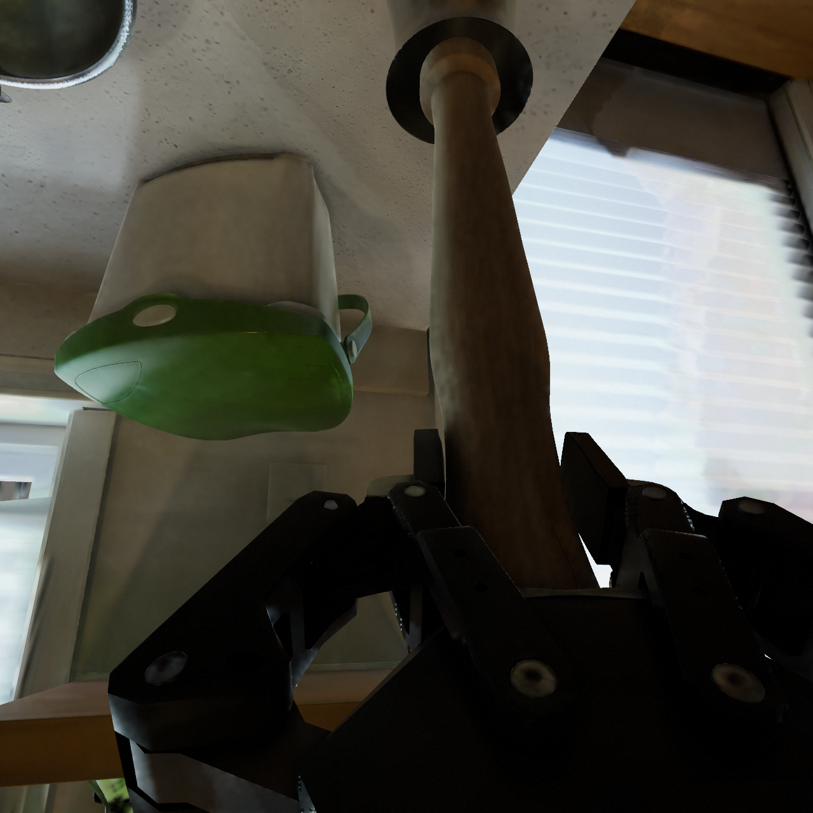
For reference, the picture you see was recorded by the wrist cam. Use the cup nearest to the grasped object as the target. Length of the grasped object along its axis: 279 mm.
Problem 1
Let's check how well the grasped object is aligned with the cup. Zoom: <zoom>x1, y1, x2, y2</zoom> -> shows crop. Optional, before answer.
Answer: <zoom>280, 0, 720, 440</zoom>
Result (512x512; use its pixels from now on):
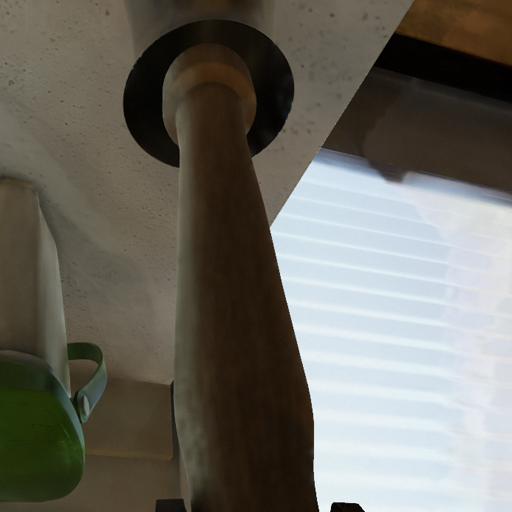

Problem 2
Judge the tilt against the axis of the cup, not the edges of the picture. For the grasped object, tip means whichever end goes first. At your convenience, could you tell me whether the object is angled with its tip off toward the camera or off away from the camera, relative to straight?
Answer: Away

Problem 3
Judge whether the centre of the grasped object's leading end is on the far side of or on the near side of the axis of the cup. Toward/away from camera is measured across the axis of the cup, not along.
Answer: Near side

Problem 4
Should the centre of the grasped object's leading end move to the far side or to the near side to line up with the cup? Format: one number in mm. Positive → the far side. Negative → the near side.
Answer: +15.2

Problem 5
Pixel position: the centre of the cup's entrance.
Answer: (208, 103)

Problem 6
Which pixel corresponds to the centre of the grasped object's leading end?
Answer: (206, 90)

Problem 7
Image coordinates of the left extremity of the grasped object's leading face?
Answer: (162, 96)

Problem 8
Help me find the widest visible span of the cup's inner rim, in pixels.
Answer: 168

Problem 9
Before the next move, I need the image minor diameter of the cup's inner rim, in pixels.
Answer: 143

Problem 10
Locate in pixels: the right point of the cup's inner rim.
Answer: (292, 91)

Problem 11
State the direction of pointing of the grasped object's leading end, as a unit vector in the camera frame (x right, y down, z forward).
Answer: [0.00, -0.82, 0.57]

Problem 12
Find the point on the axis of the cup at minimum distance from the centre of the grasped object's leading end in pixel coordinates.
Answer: (209, 119)

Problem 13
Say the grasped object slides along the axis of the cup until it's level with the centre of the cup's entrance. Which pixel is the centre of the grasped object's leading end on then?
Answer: (205, 73)
